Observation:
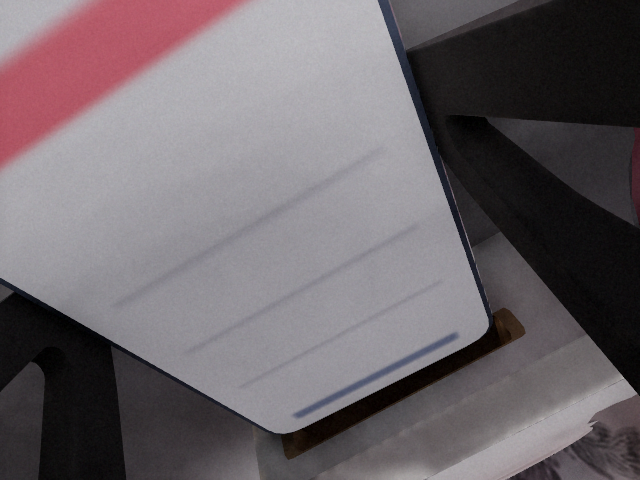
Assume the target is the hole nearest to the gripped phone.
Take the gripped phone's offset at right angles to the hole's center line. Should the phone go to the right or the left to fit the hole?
It should go to the right.
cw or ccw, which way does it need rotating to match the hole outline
ccw
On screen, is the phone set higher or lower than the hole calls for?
higher
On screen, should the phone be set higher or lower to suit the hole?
lower
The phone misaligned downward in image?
No
